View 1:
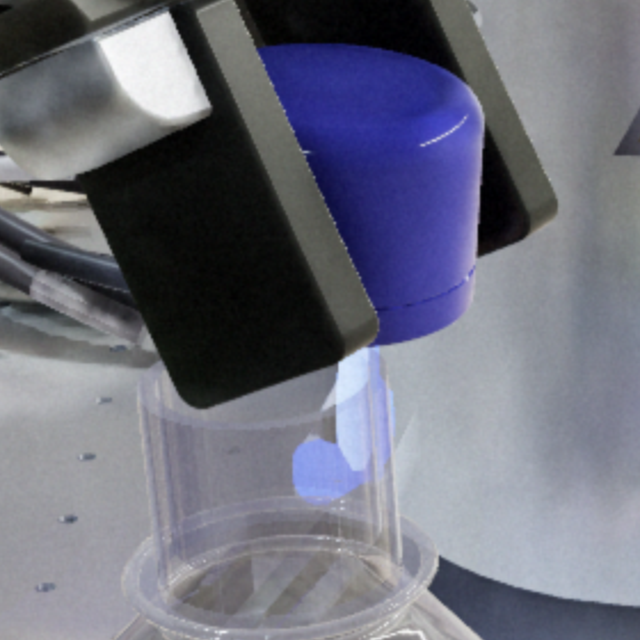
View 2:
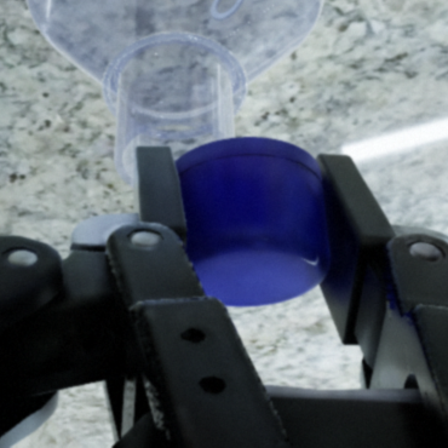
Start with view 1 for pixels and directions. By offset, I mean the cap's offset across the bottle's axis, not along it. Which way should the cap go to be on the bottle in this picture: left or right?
left
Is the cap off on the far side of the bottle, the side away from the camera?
Yes
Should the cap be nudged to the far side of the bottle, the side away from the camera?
No
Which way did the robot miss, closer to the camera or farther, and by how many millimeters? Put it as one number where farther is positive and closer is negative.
+12 mm
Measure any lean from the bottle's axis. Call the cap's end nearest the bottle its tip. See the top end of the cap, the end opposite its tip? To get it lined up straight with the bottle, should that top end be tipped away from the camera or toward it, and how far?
Away from the camera, 3 degrees.
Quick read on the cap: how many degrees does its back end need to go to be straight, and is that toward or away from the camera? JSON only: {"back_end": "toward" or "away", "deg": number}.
{"back_end": "away", "deg": 3}
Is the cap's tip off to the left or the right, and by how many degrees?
The left, 7°
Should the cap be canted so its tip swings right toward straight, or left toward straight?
Right
